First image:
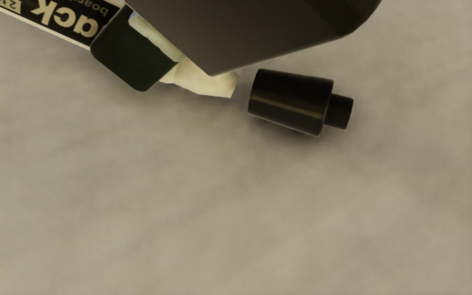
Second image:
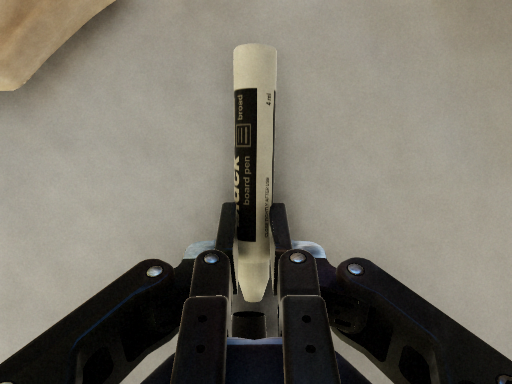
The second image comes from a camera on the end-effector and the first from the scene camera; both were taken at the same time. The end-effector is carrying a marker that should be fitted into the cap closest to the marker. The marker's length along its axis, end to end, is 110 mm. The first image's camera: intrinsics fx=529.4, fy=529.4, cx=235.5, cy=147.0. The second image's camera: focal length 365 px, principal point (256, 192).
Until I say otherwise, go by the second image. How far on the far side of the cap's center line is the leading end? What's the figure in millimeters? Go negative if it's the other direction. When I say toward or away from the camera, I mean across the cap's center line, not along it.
2
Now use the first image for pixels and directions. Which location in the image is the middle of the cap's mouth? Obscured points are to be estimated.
(255, 91)
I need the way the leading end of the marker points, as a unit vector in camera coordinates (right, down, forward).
[0.91, 0.41, 0.05]
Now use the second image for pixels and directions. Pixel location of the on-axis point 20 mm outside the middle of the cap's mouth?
(249, 269)
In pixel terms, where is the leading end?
(253, 298)
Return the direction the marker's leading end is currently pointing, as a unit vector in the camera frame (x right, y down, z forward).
[-0.01, 0.99, 0.10]
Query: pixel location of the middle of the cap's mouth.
(248, 314)
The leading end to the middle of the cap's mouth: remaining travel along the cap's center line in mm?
7 mm
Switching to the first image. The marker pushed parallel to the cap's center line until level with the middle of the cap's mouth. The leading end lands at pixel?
(256, 91)
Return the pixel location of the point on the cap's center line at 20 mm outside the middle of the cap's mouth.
(194, 76)
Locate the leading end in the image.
(235, 86)
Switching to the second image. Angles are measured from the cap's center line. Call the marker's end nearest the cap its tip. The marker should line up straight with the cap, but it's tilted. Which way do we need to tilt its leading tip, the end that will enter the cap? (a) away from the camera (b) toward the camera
b
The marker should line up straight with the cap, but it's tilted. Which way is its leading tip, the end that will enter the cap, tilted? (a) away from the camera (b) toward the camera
a
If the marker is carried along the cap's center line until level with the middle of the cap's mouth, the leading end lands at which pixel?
(252, 314)
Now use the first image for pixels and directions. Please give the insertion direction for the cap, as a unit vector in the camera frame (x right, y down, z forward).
[0.96, 0.25, -0.13]
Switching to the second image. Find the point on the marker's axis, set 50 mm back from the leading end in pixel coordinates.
(254, 189)
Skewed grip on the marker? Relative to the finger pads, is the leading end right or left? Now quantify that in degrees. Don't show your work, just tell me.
left, 1°
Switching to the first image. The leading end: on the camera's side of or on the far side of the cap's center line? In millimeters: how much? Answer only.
far side, 3 mm
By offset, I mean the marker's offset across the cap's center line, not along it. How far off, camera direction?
3 mm too far from the camera.
